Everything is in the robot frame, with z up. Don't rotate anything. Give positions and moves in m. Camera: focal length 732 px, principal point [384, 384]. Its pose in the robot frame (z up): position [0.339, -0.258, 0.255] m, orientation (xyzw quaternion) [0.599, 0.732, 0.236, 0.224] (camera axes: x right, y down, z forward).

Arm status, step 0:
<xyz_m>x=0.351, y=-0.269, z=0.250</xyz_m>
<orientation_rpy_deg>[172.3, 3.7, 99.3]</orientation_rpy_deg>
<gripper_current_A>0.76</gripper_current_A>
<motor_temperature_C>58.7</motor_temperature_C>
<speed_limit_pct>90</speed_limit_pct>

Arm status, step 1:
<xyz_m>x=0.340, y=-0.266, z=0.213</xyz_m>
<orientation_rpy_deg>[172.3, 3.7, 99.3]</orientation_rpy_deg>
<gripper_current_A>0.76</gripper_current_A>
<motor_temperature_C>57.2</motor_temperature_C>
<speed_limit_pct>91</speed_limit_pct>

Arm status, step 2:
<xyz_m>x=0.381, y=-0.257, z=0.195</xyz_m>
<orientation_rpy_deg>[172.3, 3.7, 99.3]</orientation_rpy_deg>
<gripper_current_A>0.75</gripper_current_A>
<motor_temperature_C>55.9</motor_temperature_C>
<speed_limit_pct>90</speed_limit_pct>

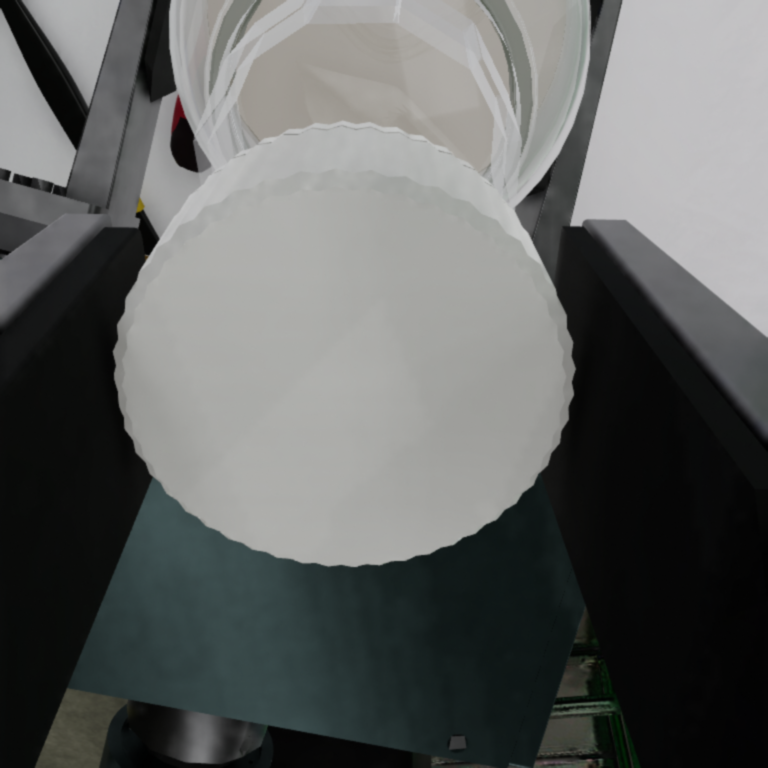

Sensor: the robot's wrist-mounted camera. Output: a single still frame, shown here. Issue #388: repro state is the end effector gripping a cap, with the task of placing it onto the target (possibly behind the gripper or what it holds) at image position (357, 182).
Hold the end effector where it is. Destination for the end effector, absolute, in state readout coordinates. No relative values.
x=0.381, y=-0.257, z=0.195
